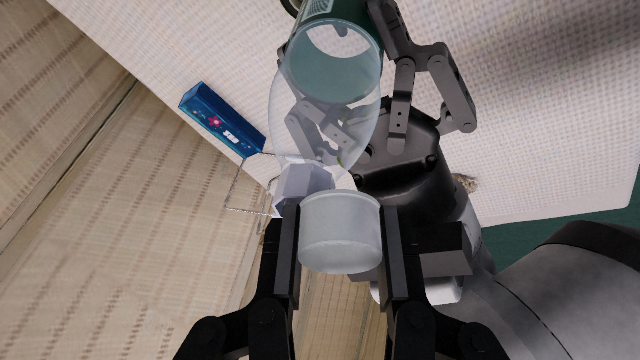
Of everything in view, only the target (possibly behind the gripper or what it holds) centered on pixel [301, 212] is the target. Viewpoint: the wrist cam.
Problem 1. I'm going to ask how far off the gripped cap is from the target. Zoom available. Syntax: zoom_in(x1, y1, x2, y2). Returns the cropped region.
zoom_in(180, 100, 440, 360)
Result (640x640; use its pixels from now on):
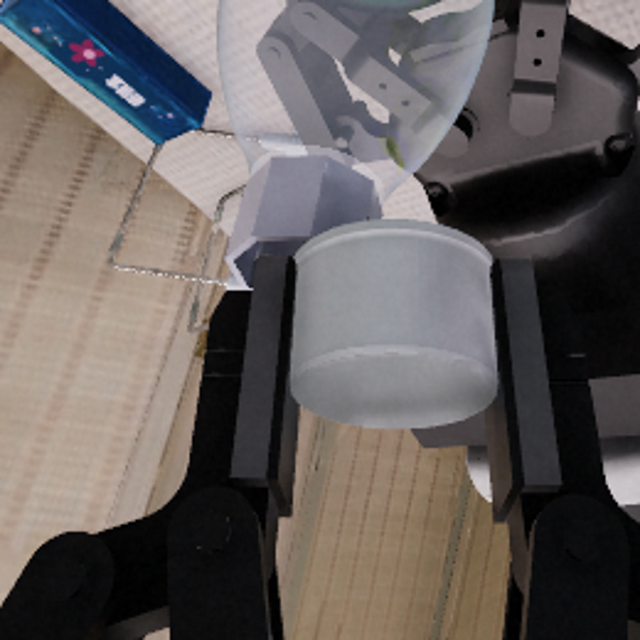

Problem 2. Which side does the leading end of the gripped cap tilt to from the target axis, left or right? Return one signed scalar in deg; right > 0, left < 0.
-7.3

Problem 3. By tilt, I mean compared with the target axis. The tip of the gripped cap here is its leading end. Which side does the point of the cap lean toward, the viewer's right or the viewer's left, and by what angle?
The viewer's left, 7.3°

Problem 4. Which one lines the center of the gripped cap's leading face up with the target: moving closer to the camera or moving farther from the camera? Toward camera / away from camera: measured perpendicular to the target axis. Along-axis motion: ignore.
farther

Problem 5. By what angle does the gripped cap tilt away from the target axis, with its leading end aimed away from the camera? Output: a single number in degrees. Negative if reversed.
-0.6

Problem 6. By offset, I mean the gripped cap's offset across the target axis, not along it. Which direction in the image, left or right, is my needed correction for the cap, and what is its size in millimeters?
Left, 16.1 mm

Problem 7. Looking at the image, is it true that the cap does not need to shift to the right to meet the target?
Yes

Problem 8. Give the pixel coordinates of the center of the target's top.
(298, 276)

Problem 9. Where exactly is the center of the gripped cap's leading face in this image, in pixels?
(392, 272)

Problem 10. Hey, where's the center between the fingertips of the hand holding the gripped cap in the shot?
(392, 313)

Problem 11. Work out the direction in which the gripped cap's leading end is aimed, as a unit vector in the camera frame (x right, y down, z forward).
[0.03, -0.82, 0.56]

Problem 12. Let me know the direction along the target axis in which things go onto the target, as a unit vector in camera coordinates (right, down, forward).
[0.15, -0.80, 0.58]

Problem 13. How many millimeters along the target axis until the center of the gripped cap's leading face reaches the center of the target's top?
2.6 mm

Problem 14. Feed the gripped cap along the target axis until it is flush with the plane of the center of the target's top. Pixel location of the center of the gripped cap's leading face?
(394, 259)
